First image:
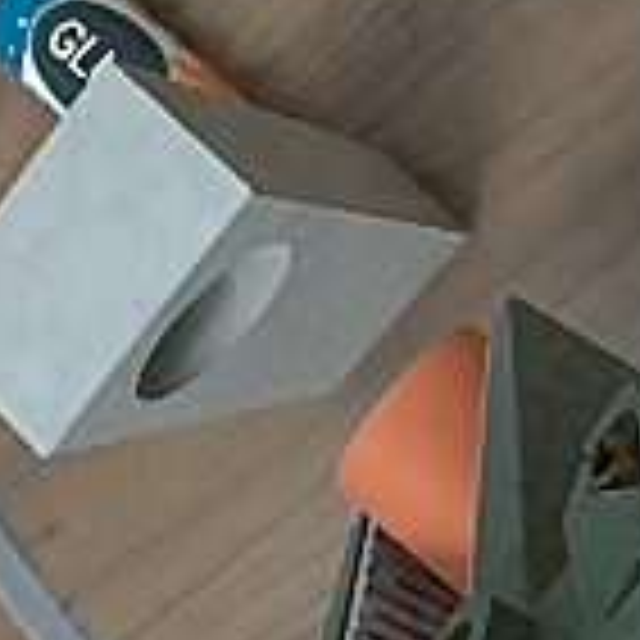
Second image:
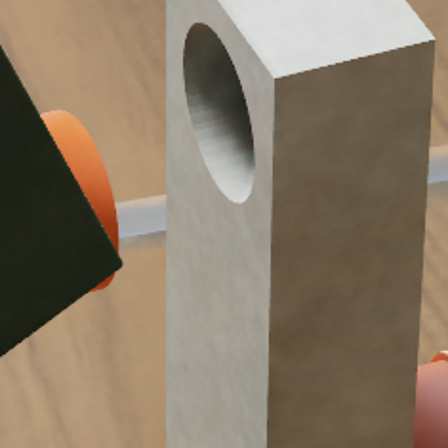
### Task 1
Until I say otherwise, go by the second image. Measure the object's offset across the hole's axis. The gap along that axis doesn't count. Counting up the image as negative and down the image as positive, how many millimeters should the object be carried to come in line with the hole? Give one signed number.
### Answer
-8 mm
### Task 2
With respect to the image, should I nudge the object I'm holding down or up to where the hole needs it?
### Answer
up
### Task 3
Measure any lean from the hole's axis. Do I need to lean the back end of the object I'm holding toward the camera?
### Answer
No.
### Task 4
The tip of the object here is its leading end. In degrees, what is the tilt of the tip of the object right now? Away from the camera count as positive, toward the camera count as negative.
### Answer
+5°
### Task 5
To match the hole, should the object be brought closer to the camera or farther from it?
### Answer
Farther
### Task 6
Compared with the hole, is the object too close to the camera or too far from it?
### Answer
Too close
